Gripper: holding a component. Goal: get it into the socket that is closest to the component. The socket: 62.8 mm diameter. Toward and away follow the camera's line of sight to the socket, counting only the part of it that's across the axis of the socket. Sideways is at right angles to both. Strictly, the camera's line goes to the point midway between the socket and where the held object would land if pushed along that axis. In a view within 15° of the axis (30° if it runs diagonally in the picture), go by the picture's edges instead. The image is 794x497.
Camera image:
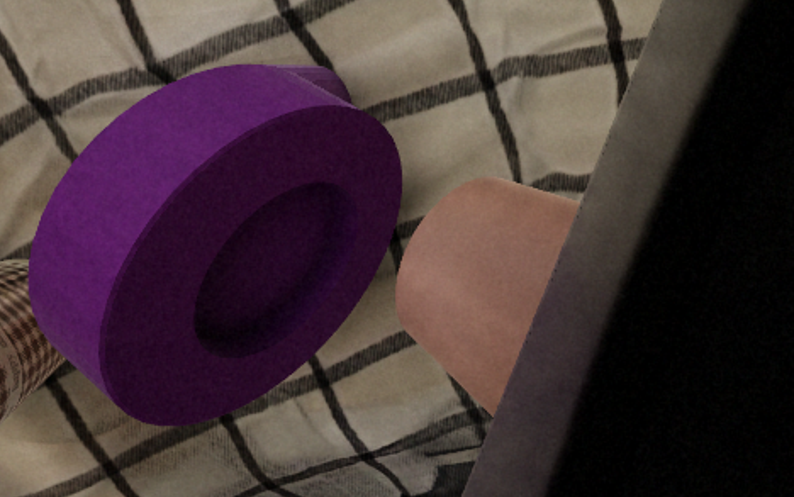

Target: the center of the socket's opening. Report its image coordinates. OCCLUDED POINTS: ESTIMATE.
[286, 271]
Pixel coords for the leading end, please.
[463, 259]
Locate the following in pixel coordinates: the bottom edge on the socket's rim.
[223, 358]
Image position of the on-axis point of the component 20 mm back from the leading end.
[508, 286]
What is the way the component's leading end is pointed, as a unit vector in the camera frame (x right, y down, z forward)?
[-0.73, -0.37, 0.57]
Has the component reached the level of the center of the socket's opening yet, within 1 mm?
no
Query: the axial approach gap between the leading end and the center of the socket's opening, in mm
41.0
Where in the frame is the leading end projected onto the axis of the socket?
[385, 342]
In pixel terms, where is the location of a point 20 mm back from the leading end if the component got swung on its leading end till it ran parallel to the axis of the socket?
[514, 291]
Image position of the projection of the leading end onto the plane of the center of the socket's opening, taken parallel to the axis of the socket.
[369, 201]
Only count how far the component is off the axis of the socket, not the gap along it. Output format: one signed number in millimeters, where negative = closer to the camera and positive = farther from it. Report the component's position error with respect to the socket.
16.0
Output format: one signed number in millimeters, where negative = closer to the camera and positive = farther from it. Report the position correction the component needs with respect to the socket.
-16.0
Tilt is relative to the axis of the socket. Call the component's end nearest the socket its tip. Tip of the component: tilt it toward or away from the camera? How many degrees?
Toward, 17°
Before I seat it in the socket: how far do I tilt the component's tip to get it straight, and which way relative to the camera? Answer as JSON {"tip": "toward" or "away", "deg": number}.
{"tip": "toward", "deg": 17}
